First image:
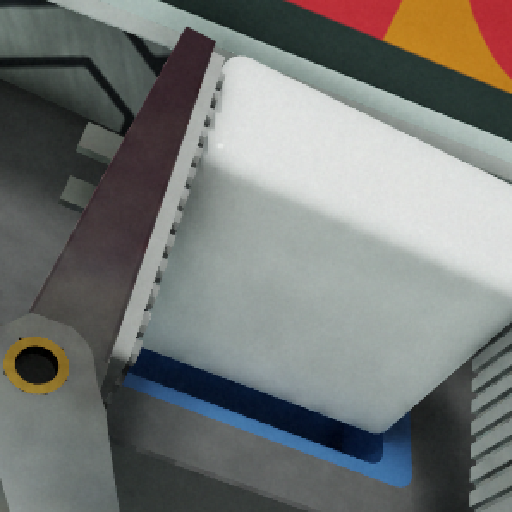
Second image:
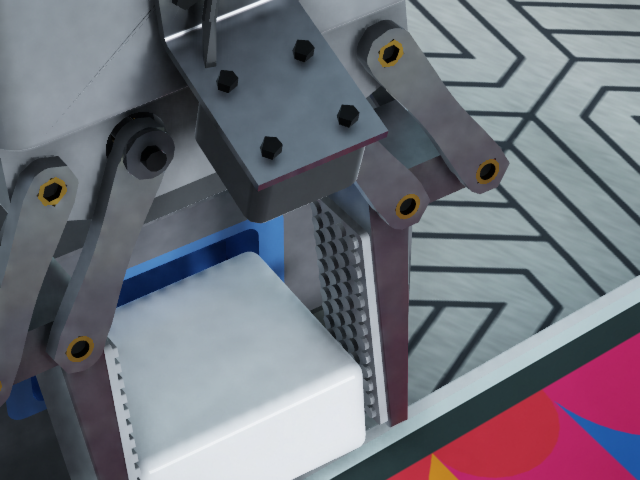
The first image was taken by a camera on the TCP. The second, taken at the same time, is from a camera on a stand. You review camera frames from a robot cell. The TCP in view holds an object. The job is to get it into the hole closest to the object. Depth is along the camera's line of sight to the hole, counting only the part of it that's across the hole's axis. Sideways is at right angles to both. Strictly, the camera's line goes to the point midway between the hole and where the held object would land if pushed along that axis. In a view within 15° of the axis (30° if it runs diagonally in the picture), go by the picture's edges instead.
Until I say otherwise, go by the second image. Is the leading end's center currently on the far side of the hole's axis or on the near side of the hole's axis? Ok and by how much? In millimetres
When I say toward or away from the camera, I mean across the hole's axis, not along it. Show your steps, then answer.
The second image: leading end at [150, 329], hole at [146, 314]
The first image: leading end at [259, 342], hole at [251, 359]
Let g be the gap along the axis, d the offset away from the second image's camera, and s the offset to the right in the second image
s ≈ -1.2 mm
In the second image it looks 3.5 mm out along the axis: 0.79 g + 0.62 d = 3.5
In the first image it looks -0.8 mm across the axis (right is positive): -0.65 d - 0.76 s = -0.8
Solving: g = 2.4 mm, d = 2.6 mm
So: far side, 2.6 mm
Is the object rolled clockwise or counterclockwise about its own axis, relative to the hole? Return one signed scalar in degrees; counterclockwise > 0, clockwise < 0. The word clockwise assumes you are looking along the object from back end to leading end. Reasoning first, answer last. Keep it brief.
Across its leading end, its midline runs from [42, 377] to [255, 284]
Matched to the hole, that would run from [42, 377] to [255, 284]
So it's rolled about 0°
So: 0
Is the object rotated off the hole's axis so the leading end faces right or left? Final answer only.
left
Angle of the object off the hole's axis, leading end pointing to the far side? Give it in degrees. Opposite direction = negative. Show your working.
If it were straight, the object would be seen about 52° from end-on
It's seen about 47° from end-on
Its back end leans 52 - 47 = 5° to the near side, so its leading end points to the far side
So: 5
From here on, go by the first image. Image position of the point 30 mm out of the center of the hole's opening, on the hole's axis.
[323, 259]
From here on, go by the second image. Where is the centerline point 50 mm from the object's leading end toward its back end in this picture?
[257, 458]
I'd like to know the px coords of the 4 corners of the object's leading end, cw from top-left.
[35, 338], [251, 244], [258, 321], [49, 415]
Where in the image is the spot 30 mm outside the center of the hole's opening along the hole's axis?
[207, 399]
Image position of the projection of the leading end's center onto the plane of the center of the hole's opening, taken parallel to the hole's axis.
[146, 323]
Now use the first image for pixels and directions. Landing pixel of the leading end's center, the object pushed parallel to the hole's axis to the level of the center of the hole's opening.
[254, 348]
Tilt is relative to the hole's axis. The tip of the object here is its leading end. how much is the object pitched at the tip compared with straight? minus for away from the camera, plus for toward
-6°
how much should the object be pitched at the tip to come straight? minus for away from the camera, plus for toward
+6°
